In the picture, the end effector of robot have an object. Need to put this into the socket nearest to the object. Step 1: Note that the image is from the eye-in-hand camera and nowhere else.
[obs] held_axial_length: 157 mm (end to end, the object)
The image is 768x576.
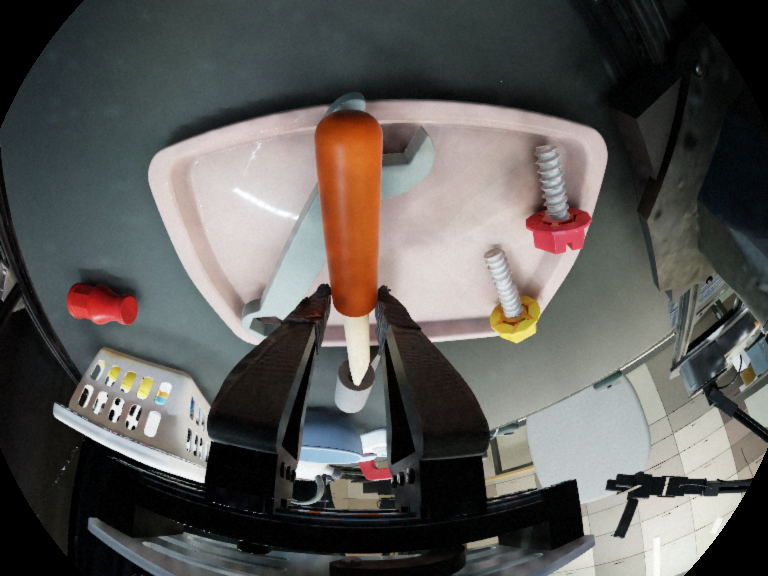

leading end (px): (360, 377)
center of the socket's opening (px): (356, 374)
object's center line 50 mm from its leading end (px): (357, 335)
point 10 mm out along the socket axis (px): (358, 367)
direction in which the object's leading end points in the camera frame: [-0.04, 0.68, 0.73]
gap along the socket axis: 3.3 mm
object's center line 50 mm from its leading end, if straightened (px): (373, 335)
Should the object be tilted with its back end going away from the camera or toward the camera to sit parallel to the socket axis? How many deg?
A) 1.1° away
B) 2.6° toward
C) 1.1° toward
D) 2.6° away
D
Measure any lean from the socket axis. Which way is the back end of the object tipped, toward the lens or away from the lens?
Toward the lens
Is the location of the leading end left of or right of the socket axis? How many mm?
right, 3.0 mm
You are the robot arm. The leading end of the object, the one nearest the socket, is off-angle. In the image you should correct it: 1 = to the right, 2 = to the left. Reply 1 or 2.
2
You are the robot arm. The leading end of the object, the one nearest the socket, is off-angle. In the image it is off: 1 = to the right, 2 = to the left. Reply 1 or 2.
1
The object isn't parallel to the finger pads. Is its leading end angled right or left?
right
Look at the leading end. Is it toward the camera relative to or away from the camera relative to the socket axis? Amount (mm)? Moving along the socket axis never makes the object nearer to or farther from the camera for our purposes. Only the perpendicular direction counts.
toward, 3.2 mm
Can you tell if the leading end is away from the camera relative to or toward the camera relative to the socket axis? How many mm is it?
toward, 3.2 mm
